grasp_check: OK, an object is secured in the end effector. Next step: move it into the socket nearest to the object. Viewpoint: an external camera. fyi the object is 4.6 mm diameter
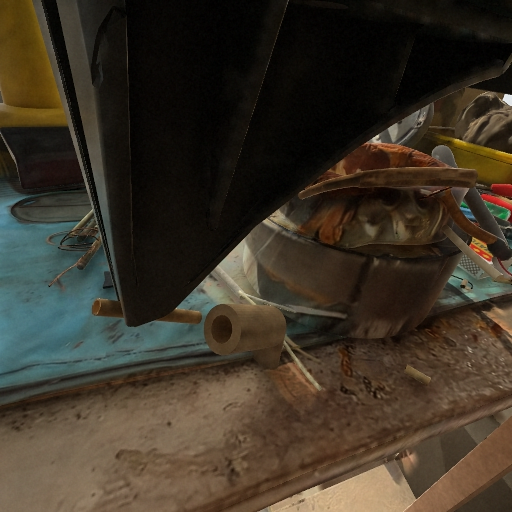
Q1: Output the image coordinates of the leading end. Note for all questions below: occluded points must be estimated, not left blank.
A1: (197, 317)
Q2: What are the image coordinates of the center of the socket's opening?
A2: (221, 329)
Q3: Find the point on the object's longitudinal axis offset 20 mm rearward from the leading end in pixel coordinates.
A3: (149, 312)
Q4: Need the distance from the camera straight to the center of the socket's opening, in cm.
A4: 10.3 cm
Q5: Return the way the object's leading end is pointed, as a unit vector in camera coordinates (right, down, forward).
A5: [0.58, 0.24, 0.77]
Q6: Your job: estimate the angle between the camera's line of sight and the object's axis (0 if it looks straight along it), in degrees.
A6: 47
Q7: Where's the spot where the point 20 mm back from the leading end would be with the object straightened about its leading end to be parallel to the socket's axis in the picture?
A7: (149, 318)
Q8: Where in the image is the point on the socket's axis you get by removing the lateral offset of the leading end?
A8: (218, 329)
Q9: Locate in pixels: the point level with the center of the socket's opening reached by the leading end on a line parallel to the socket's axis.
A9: (200, 317)
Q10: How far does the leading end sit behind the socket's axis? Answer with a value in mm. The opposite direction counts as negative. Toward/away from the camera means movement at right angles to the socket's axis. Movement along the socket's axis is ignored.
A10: 9.8
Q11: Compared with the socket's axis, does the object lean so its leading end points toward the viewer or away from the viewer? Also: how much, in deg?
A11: 1° toward
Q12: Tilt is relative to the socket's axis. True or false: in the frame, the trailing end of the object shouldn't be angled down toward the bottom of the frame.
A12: False
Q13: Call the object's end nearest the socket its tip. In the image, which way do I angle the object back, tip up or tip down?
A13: Tip up
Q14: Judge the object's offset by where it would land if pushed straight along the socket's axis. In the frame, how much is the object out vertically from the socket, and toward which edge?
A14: 4.2 mm, toward the top edge
